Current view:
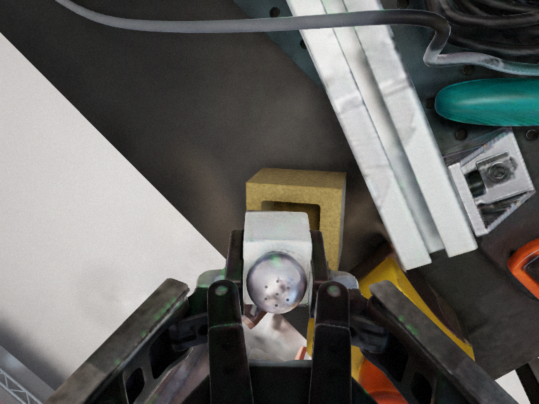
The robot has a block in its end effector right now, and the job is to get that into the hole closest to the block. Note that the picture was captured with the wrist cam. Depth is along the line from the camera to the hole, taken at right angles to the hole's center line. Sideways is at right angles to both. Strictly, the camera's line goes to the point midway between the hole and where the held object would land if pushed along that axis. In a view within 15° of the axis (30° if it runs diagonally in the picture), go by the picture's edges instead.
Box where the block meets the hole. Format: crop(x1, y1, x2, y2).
crop(160, 160, 390, 390)
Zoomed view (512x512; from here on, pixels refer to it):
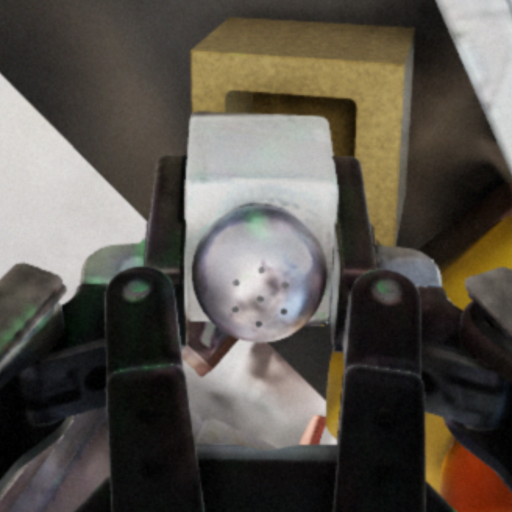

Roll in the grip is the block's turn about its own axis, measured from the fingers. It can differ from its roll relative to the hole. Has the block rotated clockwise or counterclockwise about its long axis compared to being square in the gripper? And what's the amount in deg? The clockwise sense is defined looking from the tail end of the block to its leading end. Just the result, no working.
Clockwise, 2 degrees
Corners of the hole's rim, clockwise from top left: (225, 89), (357, 99), (352, 223), (226, 210)
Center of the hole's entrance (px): (289, 156)

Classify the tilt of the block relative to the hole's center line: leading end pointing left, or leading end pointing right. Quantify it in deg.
Left, 8 degrees

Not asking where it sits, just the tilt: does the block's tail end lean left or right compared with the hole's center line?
Right

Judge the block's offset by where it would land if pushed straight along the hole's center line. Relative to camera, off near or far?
Far

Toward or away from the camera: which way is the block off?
Away from the camera
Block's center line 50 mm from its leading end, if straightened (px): (201, 272)
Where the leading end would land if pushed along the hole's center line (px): (269, 157)

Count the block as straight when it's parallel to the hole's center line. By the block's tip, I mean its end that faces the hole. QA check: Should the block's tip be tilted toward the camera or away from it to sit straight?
The tip should be tilted 13° toward the camera.

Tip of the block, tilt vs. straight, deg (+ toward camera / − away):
-13°
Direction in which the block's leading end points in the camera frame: [0.01, -0.16, 0.99]
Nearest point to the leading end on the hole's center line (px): (277, 179)
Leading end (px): (256, 179)
